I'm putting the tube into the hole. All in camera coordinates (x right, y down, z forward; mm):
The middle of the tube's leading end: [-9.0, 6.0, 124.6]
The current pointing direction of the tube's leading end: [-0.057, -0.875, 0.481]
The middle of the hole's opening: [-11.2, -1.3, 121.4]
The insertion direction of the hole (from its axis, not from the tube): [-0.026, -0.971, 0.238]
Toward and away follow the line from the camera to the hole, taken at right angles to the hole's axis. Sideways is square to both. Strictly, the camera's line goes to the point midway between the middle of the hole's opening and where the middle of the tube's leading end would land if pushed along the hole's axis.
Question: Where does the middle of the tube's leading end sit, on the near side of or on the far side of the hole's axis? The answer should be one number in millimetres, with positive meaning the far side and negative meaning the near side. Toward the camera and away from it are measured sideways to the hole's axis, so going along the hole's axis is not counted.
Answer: 4.6

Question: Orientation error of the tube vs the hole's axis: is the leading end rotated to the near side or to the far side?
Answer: far side

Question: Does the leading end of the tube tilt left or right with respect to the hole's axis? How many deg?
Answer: 1 degree left

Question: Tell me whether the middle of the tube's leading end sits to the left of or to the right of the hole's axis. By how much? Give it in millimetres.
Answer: 2.4 mm right
